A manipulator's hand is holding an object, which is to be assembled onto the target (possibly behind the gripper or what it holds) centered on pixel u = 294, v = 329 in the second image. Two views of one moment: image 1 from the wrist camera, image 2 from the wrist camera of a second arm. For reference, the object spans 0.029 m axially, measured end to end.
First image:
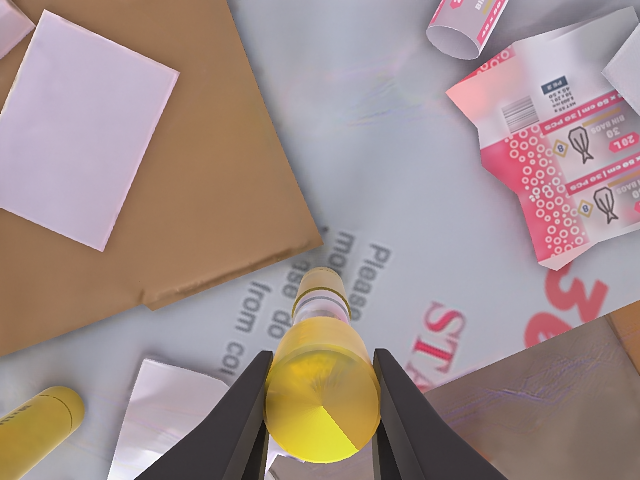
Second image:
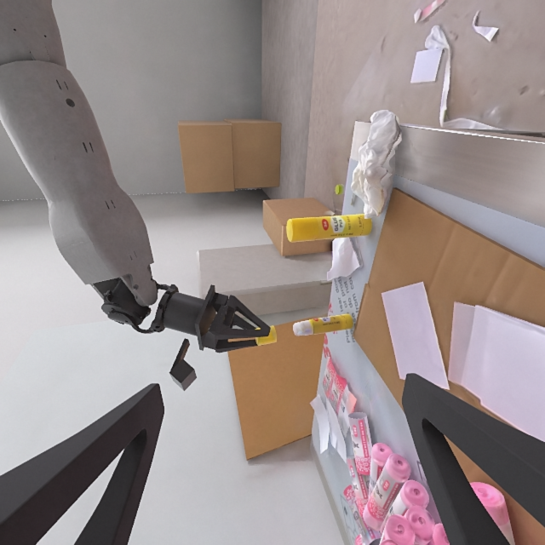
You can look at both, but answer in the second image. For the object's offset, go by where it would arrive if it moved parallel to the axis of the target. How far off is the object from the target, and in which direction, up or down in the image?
1.5 mm down

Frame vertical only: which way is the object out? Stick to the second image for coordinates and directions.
Toward the bottom

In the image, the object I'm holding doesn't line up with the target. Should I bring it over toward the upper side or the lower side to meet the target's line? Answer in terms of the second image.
upper
